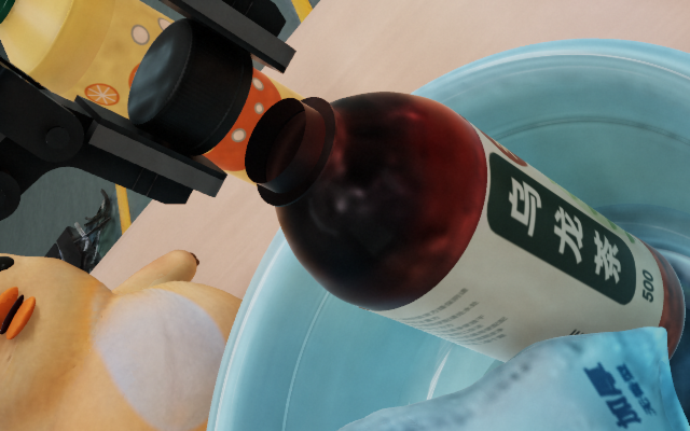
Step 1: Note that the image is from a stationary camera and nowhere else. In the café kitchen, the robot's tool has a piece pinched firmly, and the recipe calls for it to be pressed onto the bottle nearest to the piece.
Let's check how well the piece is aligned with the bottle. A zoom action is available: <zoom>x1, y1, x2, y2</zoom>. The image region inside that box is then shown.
<zoom>90, 0, 420, 330</zoom>
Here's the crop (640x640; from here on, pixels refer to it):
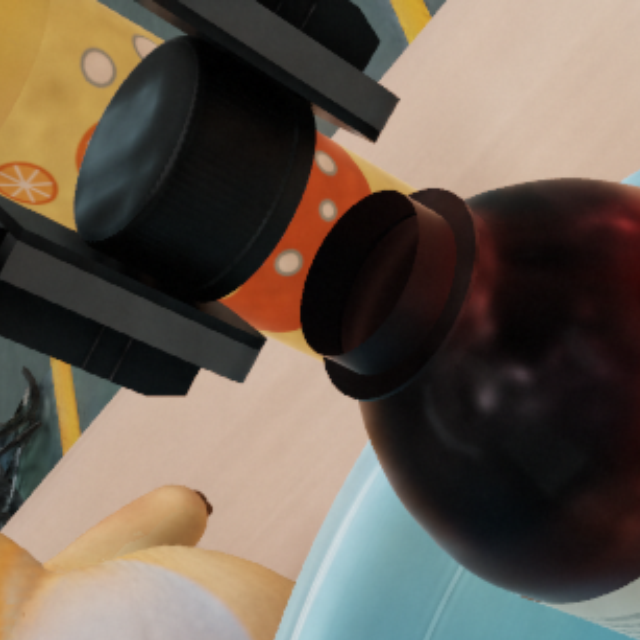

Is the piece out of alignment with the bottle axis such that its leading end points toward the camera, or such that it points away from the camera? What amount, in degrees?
2° toward

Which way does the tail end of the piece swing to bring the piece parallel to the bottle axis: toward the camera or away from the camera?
Toward

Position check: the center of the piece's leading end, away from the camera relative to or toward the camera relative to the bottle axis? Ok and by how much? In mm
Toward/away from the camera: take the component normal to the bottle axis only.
6.4 mm away

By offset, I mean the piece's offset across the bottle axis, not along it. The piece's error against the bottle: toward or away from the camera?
Away

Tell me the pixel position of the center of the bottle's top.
[394, 292]

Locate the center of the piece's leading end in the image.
[245, 197]

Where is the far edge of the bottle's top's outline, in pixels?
[341, 263]

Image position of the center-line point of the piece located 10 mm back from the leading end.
[182, 163]

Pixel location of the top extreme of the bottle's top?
[447, 188]

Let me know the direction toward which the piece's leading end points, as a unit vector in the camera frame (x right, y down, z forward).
[0.72, 0.36, 0.60]

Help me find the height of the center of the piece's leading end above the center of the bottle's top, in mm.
23.8

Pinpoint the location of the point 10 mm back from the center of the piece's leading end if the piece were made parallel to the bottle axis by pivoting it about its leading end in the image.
[183, 164]

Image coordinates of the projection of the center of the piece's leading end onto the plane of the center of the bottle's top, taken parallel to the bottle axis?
[379, 268]
